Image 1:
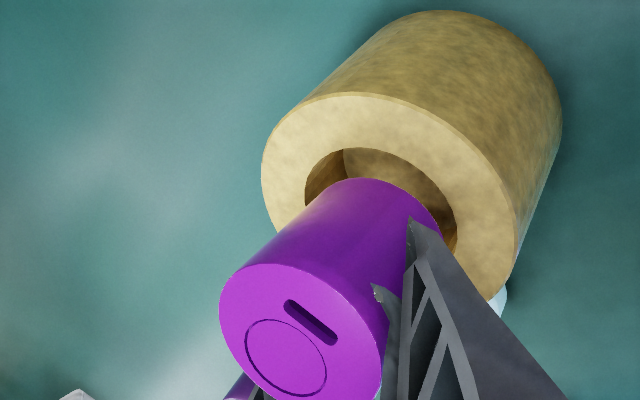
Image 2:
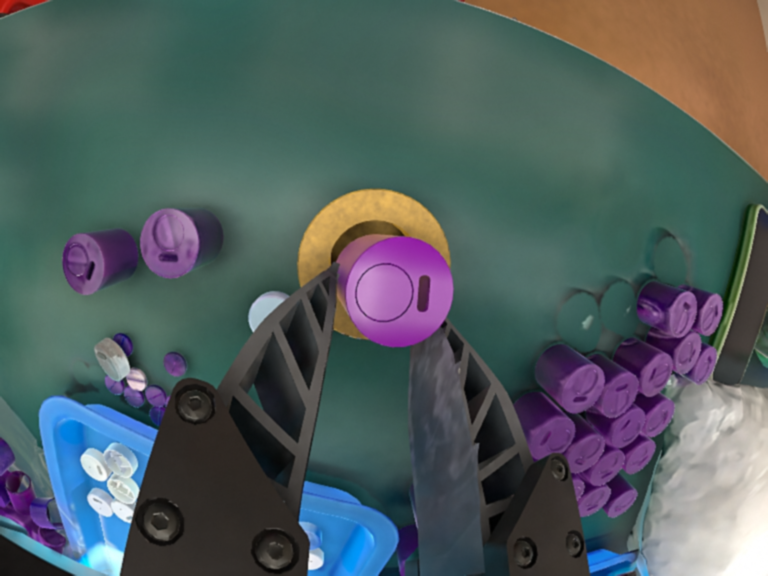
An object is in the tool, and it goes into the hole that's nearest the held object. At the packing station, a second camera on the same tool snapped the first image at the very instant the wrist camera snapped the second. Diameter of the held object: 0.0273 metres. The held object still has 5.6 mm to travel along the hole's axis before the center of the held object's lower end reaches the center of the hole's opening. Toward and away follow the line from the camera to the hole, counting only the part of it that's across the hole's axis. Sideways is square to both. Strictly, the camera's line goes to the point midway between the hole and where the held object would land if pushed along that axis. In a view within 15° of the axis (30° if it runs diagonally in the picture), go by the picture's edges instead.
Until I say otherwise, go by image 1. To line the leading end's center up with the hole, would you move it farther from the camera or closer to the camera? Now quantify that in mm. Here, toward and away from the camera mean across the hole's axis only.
0.3 mm closer
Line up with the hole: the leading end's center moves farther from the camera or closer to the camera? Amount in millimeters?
0.3 mm closer
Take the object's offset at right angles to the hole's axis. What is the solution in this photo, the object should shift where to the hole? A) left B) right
A
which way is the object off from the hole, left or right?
right
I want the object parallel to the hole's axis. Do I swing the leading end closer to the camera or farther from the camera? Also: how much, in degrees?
8 degrees closer
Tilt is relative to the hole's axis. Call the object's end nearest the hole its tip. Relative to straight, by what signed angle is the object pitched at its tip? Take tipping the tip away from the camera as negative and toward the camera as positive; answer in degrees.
-8°
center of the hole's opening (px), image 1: (376, 219)
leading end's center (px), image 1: (374, 244)
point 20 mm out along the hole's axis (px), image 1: (329, 287)
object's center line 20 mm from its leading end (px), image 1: (325, 305)
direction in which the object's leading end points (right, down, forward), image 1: [0.46, -0.43, 0.78]
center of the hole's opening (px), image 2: (375, 267)
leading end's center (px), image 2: (375, 277)
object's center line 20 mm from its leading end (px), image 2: (391, 286)
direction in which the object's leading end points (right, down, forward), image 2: [-0.23, -0.16, 0.96]
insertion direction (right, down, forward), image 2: [-0.10, -0.22, 0.97]
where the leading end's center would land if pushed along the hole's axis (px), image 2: (374, 273)
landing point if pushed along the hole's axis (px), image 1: (386, 227)
